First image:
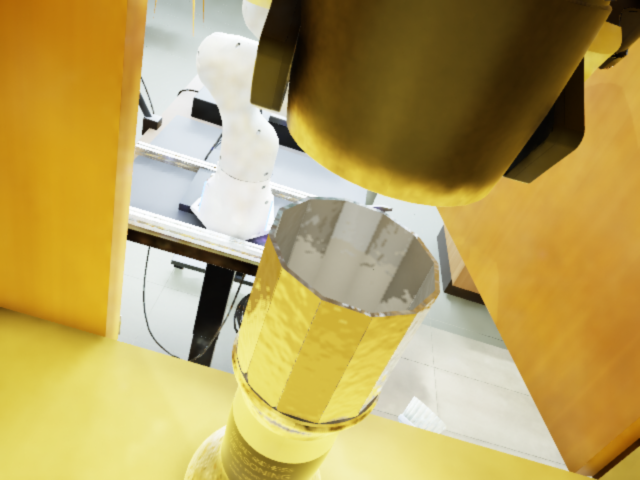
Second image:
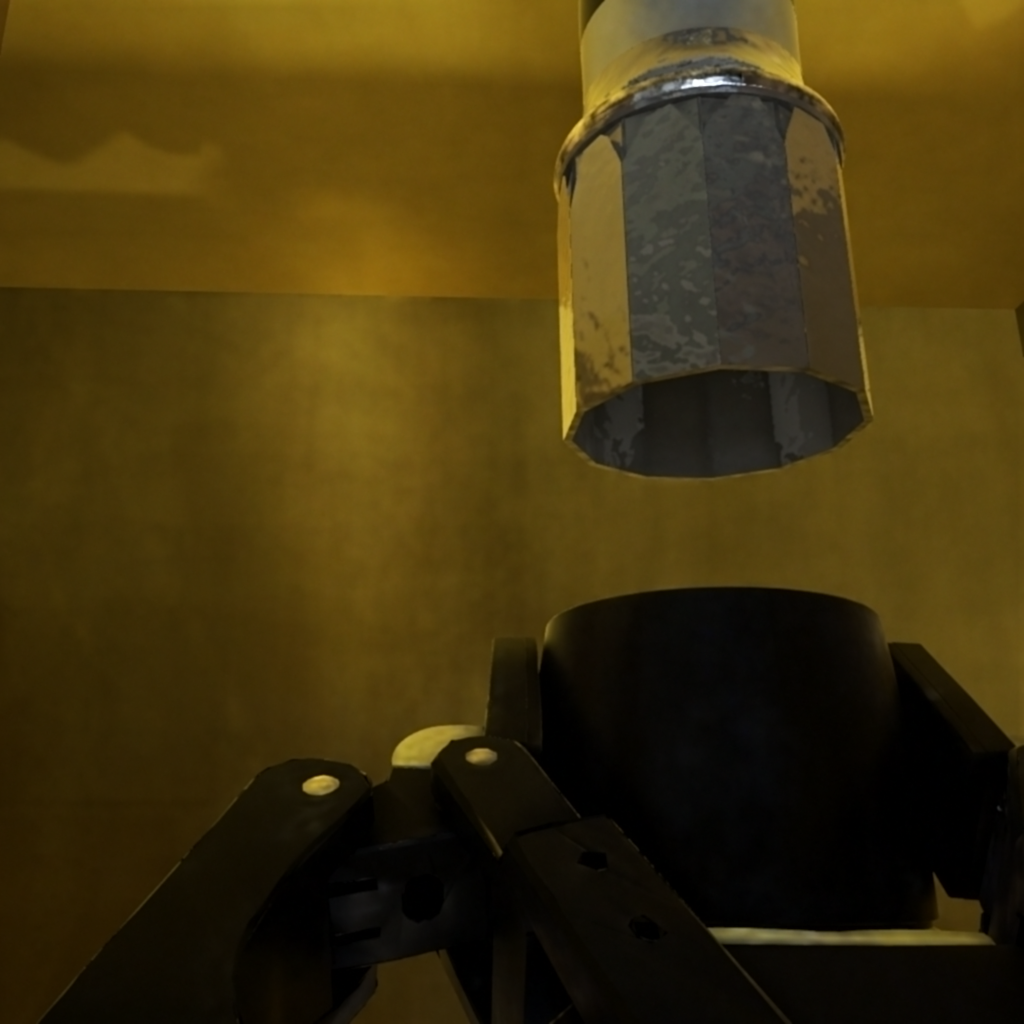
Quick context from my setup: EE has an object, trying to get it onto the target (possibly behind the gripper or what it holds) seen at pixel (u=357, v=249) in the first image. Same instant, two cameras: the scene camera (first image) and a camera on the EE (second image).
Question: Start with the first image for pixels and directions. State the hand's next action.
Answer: Shift the object 0.0029 m right and 0.0015 m away from the camera. Then slide it straight on.
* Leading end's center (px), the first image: (389, 146)
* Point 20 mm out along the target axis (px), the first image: (383, 190)
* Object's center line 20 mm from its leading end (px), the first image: (421, 65)
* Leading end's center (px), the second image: (708, 624)
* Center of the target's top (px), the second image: (714, 431)
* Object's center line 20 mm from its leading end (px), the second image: (715, 755)
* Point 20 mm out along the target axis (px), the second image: (723, 547)
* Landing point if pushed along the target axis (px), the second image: (695, 433)
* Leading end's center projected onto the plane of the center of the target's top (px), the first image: (346, 248)
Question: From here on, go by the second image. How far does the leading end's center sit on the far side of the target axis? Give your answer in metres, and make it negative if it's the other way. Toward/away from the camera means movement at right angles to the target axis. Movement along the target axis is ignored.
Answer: +0.0001
